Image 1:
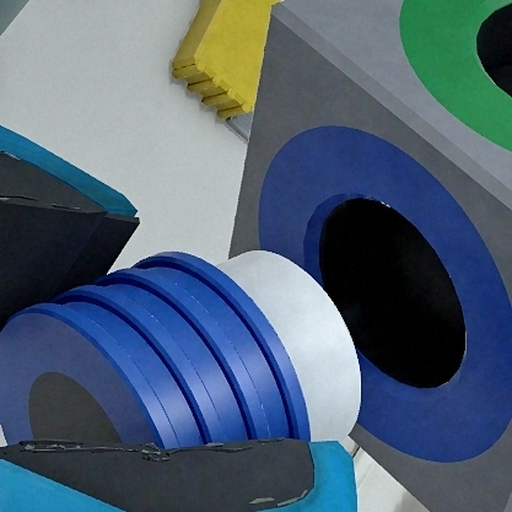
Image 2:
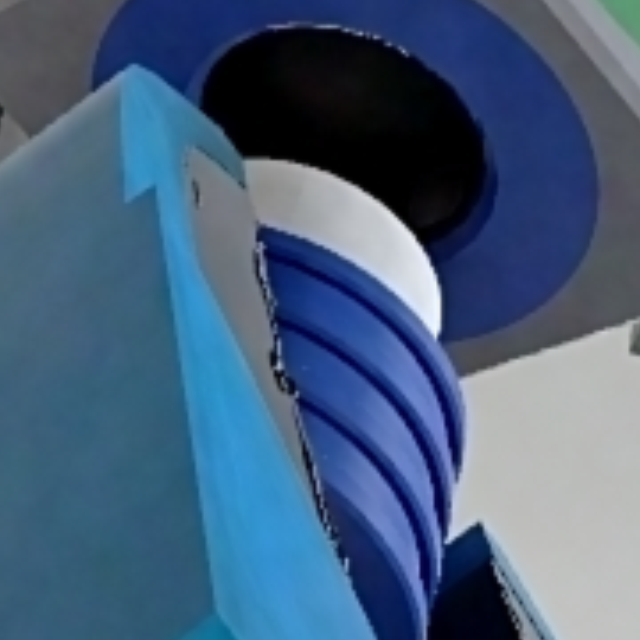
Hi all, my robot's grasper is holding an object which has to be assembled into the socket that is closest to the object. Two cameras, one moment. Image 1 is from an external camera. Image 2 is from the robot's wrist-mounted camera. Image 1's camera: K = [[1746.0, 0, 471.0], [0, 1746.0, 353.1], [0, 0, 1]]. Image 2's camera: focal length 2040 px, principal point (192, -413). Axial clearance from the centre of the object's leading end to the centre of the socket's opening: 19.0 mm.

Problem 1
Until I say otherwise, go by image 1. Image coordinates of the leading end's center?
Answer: (291, 347)
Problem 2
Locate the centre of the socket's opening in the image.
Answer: (382, 298)
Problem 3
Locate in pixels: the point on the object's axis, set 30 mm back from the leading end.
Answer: (133, 426)
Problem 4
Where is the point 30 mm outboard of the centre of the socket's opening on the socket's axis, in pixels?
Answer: (239, 381)
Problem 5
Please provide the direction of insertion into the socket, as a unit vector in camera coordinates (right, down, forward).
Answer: [0.67, -0.42, 0.61]
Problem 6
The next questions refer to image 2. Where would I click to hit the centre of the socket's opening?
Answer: (336, 152)
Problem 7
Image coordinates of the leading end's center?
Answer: (289, 276)
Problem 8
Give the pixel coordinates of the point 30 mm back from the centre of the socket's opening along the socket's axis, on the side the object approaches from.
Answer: (262, 362)
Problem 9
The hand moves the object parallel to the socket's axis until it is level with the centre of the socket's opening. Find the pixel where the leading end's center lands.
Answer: (334, 149)
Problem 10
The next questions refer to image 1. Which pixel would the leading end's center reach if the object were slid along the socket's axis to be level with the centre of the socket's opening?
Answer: (380, 297)
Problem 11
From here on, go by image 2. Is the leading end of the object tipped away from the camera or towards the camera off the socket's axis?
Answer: Away
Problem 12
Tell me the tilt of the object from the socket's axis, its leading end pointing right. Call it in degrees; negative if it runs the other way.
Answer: -0.6
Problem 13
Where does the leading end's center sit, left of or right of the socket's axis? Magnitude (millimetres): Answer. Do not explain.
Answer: Left, 0.3 mm
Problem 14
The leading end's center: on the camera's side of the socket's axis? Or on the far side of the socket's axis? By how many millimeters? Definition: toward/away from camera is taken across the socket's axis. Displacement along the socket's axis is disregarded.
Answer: Camera's side, 0.3 mm
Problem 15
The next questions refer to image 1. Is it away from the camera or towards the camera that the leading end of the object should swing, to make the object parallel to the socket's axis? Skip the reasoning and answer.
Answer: Towards
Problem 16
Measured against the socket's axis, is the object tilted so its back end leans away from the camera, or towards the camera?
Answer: Towards
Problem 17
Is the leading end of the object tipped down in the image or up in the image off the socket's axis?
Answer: Down
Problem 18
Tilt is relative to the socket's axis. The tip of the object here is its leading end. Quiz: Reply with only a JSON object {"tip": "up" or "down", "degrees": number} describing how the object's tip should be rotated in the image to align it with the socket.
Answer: {"tip": "up", "degrees": 3.0}
